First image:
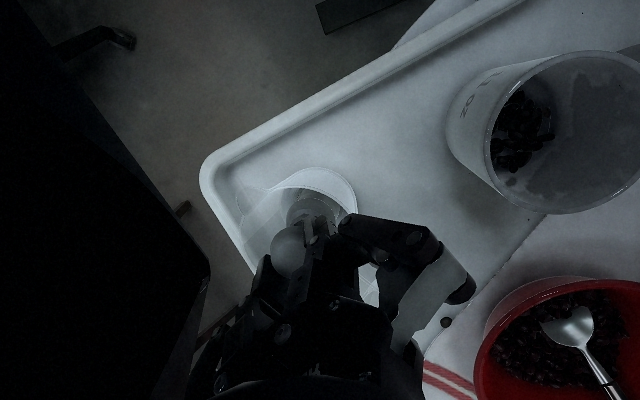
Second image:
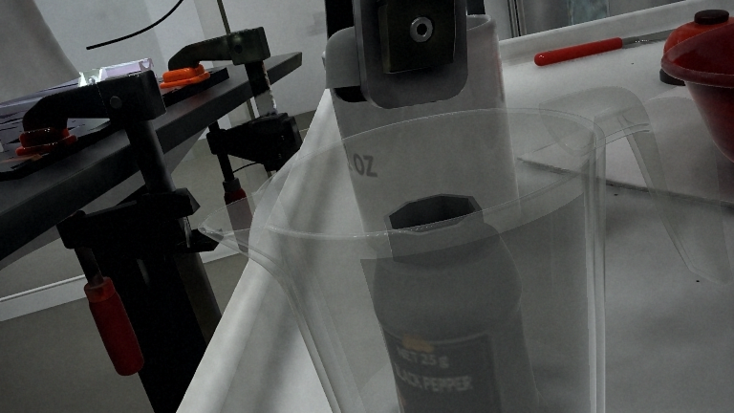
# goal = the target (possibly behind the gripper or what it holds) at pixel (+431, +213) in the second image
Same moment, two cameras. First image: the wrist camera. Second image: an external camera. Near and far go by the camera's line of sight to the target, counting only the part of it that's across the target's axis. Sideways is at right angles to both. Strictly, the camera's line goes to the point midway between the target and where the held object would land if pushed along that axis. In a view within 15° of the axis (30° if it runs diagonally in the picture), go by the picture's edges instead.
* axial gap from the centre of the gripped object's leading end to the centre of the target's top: 33.2 mm
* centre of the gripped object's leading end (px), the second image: (391, 81)
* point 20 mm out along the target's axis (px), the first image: (299, 246)
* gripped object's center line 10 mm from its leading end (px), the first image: (295, 258)

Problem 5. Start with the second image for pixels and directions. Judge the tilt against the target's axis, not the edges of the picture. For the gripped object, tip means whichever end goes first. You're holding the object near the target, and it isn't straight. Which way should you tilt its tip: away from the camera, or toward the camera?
away

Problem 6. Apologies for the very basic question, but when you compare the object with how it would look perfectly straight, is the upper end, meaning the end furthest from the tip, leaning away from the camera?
Yes

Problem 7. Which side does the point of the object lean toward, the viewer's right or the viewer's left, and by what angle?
The viewer's left, 6°

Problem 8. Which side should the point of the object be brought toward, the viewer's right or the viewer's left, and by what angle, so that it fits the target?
The viewer's right, 6°

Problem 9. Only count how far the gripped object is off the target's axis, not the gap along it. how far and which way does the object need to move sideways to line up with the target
3.4 mm right

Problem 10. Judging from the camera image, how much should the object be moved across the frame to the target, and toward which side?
3.4 mm toward the right
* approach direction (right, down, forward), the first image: [0.14, -0.31, 0.94]
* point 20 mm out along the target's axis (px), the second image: (416, 135)
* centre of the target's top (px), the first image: (305, 234)

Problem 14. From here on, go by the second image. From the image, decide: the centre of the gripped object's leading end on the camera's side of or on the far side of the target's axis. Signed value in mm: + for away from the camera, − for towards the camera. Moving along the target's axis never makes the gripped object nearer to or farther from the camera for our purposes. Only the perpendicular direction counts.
2.8

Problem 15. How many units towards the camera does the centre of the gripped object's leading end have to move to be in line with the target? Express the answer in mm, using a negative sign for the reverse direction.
2.8
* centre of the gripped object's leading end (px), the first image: (296, 249)
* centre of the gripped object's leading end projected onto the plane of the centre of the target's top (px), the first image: (306, 228)
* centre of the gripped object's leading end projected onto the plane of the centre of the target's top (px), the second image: (417, 211)
